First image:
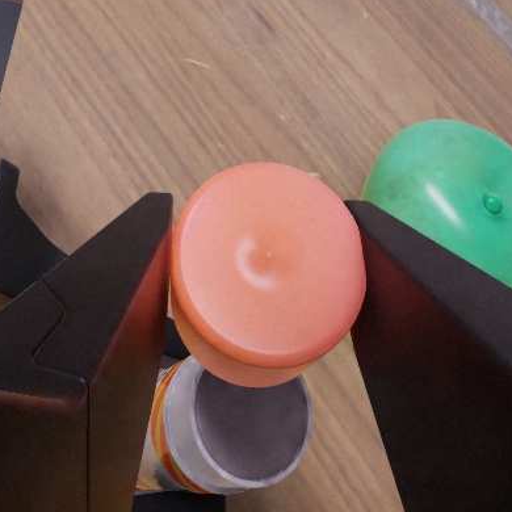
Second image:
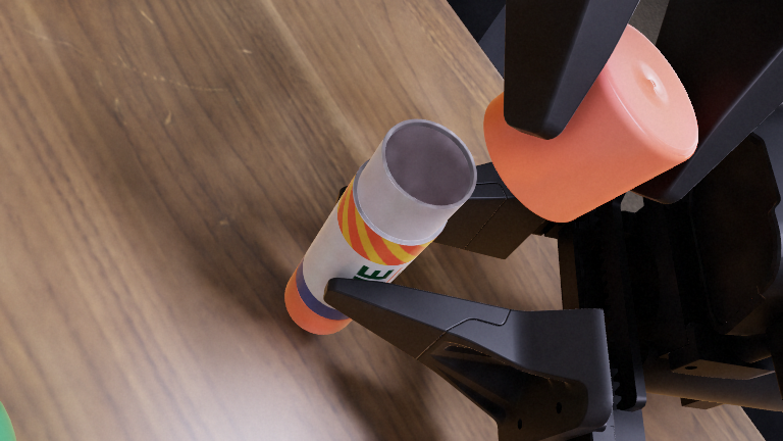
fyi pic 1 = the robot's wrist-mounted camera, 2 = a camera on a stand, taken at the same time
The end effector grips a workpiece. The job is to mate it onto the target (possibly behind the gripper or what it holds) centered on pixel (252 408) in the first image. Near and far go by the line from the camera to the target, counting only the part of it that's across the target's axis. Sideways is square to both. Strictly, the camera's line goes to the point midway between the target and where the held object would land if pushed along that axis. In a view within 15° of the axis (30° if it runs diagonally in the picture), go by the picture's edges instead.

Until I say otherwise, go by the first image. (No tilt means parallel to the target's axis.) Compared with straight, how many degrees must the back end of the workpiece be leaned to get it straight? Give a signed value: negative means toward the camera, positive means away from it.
+13°
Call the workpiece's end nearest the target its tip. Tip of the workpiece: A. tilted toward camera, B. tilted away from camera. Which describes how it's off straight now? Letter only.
B
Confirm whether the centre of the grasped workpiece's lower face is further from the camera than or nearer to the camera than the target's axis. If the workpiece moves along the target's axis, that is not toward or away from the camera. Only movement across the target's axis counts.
nearer
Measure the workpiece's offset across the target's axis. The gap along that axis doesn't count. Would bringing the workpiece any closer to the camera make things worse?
Yes
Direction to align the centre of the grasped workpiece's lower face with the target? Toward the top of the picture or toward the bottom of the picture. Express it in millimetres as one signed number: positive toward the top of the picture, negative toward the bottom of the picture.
-17
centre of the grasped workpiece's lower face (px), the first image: (253, 292)
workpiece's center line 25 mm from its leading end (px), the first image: (269, 254)
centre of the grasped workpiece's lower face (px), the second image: (536, 157)
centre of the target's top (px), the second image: (430, 162)
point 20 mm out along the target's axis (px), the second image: (470, 112)
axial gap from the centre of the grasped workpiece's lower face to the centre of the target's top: 28 mm
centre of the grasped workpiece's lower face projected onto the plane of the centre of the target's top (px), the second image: (467, 222)
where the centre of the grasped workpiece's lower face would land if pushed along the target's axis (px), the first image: (206, 324)
